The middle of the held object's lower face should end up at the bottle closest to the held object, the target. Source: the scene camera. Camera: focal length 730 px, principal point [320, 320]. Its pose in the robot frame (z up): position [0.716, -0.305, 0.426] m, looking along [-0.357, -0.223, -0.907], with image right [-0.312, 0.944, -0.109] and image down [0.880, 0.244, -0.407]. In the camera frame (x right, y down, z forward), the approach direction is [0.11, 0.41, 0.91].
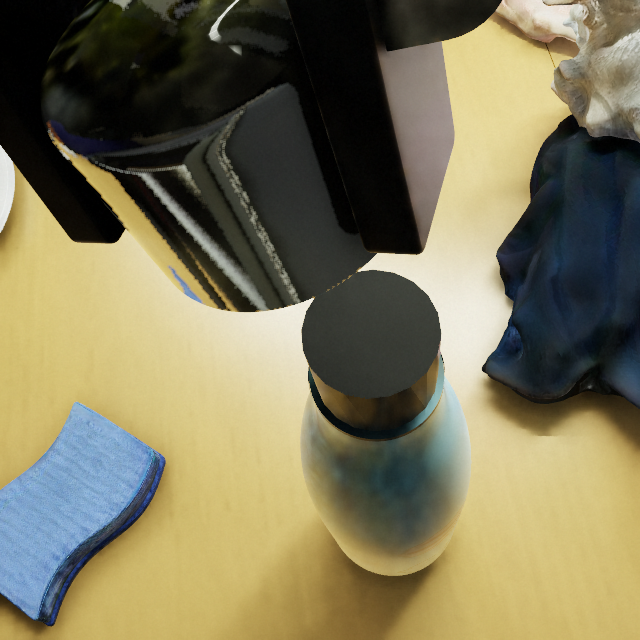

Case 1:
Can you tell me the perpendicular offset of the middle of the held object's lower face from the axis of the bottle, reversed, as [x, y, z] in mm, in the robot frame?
[-13.2, 5.8, 0.0]
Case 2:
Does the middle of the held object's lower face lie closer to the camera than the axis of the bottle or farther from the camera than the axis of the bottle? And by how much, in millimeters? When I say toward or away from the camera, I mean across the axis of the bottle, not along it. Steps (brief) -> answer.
Bottom at [280, 198], bottle at [370, 331]
Gap along the axis ≈ 74.4 mm
Pushed straight on, it lands at [330, 374]
Its miss has a component of 35.3 px closer to the camera
Scale that way ≈ 3.91 px/mm
Offset = 35.3 / 3.91 = 9.0 mm
So: 9.0 mm closer
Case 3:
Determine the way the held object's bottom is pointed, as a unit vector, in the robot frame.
[0.07, 0.25, -0.97]
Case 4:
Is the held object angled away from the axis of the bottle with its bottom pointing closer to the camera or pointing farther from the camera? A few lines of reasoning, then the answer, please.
Bottom at [280, 198]
30 mm back along its center line: [181, 23]
If it were straight, that would be at [235, 40]
The difference has a component of 35.7 px farther from the camera
At about 6.8 px/mm, that's 35.7 / 6.8 = 5.3 mm
Its top leans asin(5.3 / 30) = 10° that way, so its bottom points closer to the camera
So: closer
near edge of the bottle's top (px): [384, 397]
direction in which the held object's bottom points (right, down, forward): [0.32, 0.51, 0.80]
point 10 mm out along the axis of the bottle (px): [368, 313]
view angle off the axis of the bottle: 23°
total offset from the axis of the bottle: 14.4 mm
